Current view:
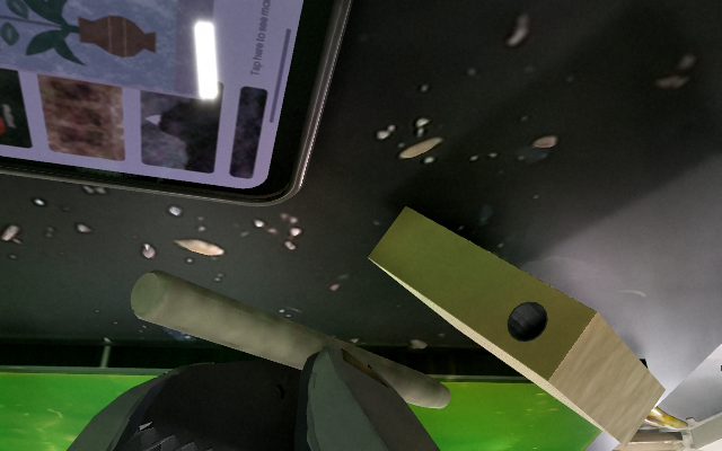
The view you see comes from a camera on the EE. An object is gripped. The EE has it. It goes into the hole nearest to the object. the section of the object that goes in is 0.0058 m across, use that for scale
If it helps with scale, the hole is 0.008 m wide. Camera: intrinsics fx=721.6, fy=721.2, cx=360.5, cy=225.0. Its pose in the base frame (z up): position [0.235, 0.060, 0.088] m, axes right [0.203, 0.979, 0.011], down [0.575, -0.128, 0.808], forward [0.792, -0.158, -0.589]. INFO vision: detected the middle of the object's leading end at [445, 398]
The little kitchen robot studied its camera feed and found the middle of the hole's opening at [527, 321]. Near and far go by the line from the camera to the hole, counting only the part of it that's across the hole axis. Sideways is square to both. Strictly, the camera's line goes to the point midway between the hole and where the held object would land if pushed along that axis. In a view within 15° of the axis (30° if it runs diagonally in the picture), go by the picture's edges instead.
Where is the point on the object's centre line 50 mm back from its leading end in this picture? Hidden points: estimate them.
[270, 337]
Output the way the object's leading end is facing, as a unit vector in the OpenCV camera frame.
[0.57, 0.35, 0.75]
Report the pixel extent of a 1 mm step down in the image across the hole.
4.9
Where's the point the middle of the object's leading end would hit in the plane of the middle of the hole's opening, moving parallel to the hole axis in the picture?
[472, 416]
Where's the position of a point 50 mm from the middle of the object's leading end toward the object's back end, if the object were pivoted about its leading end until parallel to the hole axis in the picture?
[272, 286]
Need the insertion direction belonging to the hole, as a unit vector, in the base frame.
[0.92, 0.39, 0.00]
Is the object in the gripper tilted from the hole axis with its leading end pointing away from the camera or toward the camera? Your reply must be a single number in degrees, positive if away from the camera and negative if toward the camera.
6.7
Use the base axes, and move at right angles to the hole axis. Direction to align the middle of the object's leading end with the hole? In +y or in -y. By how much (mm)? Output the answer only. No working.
+y, 13.2 mm
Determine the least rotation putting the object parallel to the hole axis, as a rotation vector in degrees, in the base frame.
[4, -8, 0]
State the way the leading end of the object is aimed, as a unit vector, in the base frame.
[0.91, 0.39, -0.16]
